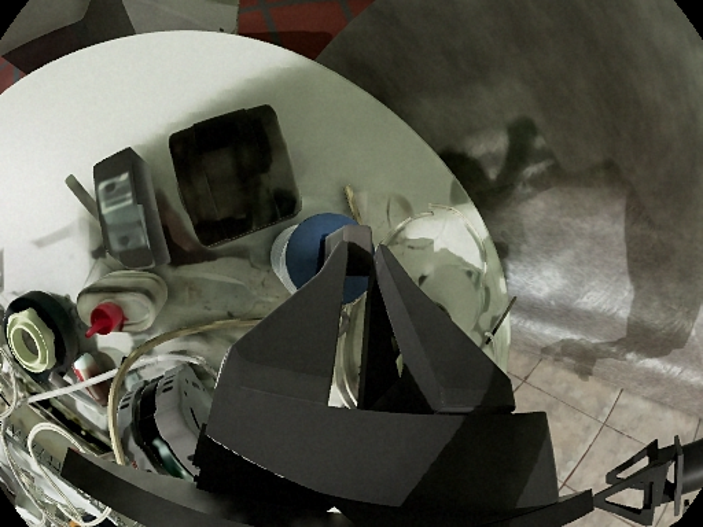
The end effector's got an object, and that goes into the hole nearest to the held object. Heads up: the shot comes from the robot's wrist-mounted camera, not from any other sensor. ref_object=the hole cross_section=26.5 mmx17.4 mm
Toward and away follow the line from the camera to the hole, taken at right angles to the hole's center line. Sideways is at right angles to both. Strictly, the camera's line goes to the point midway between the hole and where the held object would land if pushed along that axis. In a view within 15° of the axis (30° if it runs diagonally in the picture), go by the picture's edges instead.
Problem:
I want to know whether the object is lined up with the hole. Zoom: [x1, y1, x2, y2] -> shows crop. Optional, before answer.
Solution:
[260, 190, 400, 330]
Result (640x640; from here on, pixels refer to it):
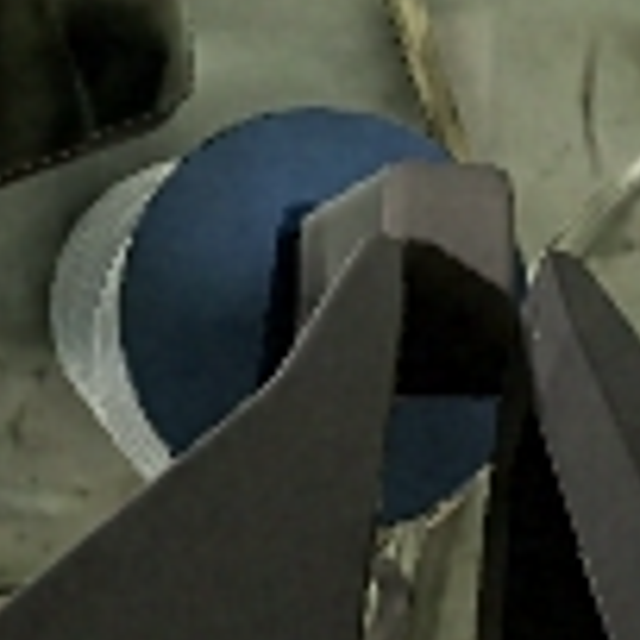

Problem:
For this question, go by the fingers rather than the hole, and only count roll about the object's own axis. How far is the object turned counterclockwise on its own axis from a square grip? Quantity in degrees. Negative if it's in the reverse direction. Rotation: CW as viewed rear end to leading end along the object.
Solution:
11

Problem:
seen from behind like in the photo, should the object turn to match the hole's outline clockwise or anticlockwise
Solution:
clockwise

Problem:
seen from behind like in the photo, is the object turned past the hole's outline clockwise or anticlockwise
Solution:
anticlockwise

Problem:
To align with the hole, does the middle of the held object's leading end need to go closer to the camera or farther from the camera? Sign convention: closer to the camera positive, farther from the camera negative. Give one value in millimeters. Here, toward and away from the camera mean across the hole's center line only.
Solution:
0.3

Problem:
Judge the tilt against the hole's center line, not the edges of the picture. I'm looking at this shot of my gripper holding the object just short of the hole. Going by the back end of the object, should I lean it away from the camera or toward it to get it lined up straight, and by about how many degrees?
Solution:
Away from the camera, 4°
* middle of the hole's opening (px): [337, 314]
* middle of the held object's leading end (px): [350, 305]
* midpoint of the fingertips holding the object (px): [455, 295]
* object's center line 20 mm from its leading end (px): [400, 292]
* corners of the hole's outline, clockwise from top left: [283, 196], [416, 224], [392, 432], [253, 410]
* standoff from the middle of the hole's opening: 4.9 mm
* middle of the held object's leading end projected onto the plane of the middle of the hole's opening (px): [338, 312]
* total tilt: 6°
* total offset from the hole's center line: 0.3 mm
